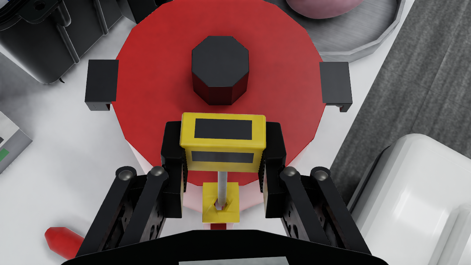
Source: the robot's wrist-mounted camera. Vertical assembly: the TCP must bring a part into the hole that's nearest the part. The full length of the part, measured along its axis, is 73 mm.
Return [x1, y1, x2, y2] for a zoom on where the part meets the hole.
[160, 150, 260, 250]
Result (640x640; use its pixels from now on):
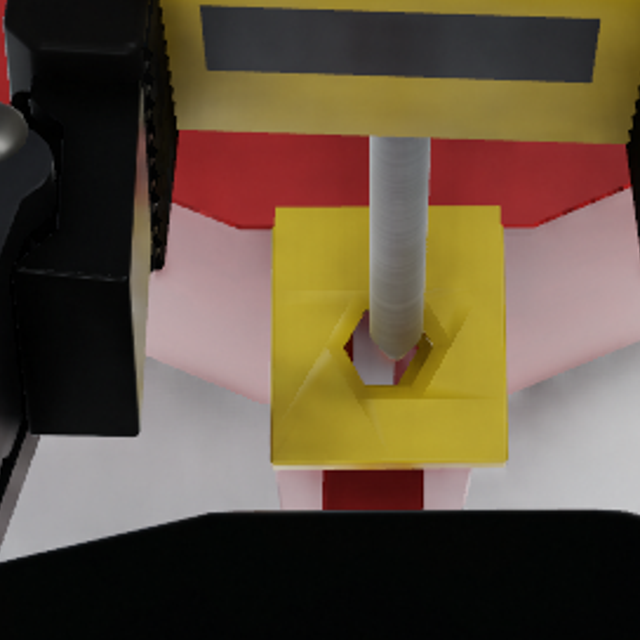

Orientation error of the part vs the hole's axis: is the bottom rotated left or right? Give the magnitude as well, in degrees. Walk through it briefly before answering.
Bottom at [395, 351]
50 mm back along its center line: [401, 53]
If it were straight, that would be at [405, 190]
The difference has a component of 4.4 px left
At about 16.46 px/mm, that's 4.4 / 16.46 = 0.3 mm
Its top leans asin(0.3 / 50) = 0° that way
Answer: 0°

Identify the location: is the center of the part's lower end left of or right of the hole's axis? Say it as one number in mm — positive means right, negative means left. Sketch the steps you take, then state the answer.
Bottom at [395, 351], hole at [388, 344]
Gap along the axis ≈ 1.5 mm
Pushed straight in, it lands at [395, 355]
Its miss has a component of 7.3 px right
Scale that way ≈ 13.13 px/mm
Offset = 7.3 / 13.13 = 0.6 mm
Answer: 0.6

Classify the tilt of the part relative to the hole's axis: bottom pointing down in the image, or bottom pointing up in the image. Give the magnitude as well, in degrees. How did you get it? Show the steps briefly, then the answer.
Bottom at [395, 351]
50 mm back along its center line: [401, 53]
If it were straight, that would be at [405, 190]
The difference has a component of 139.7 px up in the image
At about 15.98 px/mm, that's 139.7 / 15.98 = 8.7 mm
Its top leans asin(8.7 / 50) = 10° that way, so its bottom points down in the image
Answer: Down, 10°

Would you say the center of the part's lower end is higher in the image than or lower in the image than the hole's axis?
Lower

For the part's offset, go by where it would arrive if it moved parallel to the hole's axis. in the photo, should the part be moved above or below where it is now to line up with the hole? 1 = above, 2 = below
1
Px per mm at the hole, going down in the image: 13.1
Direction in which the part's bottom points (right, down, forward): [-0.03, 0.50, 0.87]
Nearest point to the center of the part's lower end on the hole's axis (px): [388, 340]
